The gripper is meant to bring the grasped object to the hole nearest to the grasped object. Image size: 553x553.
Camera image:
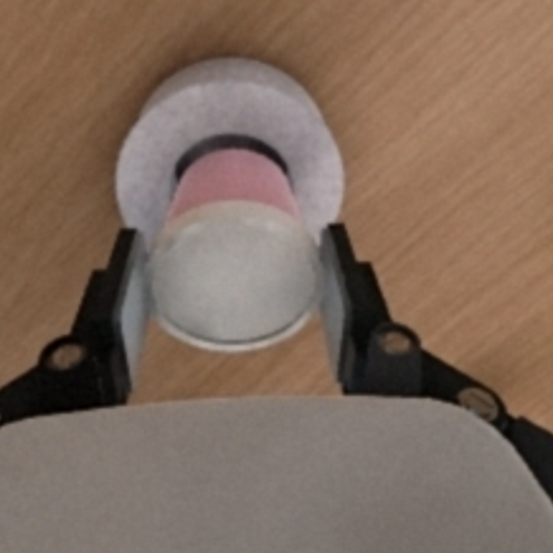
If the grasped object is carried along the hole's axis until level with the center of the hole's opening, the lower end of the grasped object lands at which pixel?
x=234, y=191
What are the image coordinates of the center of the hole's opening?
x=231, y=191
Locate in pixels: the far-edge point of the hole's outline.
x=231, y=245
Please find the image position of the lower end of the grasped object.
x=234, y=198
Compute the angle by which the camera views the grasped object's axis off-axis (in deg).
34
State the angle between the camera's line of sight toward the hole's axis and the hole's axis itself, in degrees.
26
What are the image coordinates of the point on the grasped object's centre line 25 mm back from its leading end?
x=234, y=238
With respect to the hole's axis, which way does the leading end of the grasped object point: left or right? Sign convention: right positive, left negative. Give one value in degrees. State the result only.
0
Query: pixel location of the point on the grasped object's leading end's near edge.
x=234, y=148
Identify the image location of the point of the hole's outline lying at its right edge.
x=293, y=191
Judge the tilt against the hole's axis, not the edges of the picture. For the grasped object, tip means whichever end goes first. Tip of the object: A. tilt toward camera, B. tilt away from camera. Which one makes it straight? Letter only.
B
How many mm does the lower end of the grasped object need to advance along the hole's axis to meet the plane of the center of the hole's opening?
6.2 mm
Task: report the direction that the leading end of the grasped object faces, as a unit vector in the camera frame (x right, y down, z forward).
[-0.06, -0.52, 0.85]
